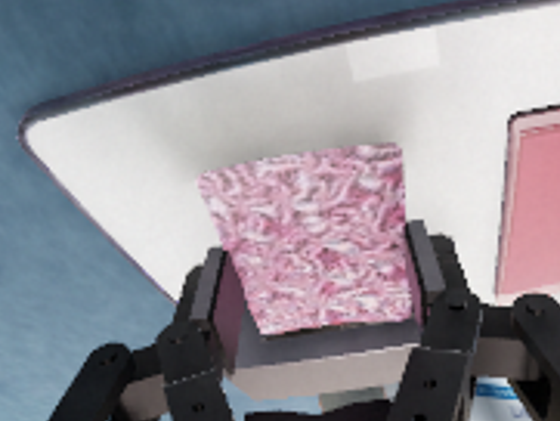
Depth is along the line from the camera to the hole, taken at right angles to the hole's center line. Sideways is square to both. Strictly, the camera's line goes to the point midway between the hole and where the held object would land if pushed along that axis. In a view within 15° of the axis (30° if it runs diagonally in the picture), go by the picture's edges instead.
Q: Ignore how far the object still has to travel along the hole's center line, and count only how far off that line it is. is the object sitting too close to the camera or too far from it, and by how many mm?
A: too close to the camera, 5 mm

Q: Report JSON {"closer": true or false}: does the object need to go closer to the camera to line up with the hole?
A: {"closer": false}

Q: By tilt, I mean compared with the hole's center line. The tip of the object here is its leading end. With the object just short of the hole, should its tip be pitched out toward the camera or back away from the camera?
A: Back away from the camera

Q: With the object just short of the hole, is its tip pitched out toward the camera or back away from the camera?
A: Out toward the camera

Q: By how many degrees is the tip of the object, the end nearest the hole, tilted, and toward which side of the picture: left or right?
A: 7.9° to the left

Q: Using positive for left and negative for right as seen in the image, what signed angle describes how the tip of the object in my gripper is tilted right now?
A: 7.9°
